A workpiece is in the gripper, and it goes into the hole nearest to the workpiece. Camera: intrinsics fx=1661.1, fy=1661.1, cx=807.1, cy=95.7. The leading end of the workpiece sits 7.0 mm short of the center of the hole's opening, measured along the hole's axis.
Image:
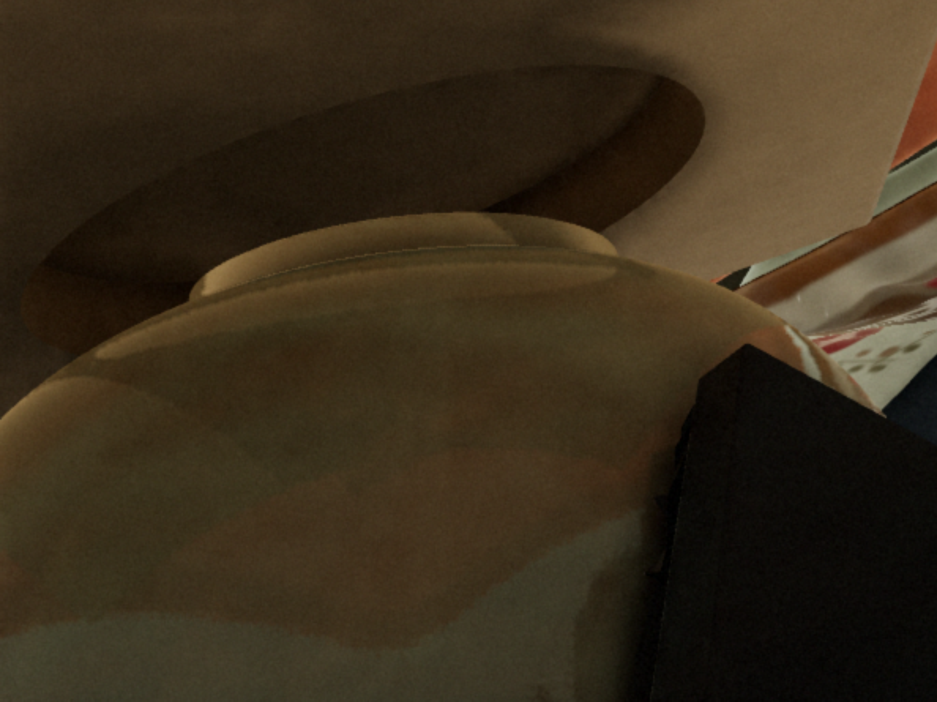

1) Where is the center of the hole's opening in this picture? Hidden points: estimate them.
(387, 227)
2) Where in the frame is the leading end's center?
(409, 281)
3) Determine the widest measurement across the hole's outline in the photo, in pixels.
710 px
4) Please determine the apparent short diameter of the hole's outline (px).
222 px
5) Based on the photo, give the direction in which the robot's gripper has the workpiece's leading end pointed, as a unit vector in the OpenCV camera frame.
[-0.17, -0.92, 0.36]
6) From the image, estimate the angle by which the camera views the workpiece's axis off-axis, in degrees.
73°
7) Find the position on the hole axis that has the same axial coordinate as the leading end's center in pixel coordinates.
(404, 284)
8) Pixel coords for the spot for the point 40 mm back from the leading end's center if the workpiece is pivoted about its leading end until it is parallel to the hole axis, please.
(519, 635)
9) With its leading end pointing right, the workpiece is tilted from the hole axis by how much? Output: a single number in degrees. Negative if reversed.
11
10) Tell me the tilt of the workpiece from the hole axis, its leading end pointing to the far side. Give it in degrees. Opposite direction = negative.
1
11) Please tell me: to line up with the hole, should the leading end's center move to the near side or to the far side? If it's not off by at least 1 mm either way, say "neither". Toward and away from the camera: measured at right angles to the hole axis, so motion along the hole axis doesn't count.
neither
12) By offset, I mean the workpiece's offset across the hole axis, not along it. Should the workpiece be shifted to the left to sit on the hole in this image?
Yes
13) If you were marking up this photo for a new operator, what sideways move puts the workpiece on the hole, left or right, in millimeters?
Left, 1 mm
